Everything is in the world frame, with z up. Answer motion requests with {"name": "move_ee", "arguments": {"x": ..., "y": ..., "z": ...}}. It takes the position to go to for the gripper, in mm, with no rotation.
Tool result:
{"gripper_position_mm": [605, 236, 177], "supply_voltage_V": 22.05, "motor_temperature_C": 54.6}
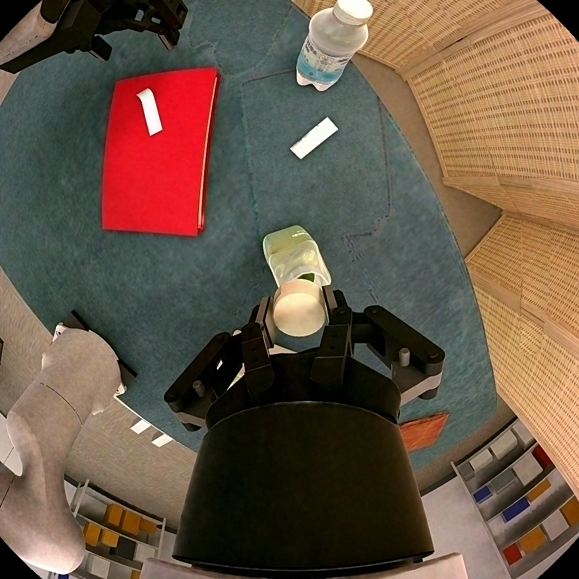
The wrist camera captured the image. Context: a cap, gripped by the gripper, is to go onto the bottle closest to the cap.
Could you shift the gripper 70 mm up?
{"name": "move_ee", "arguments": {"x": 605, "y": 236, "z": 247}}
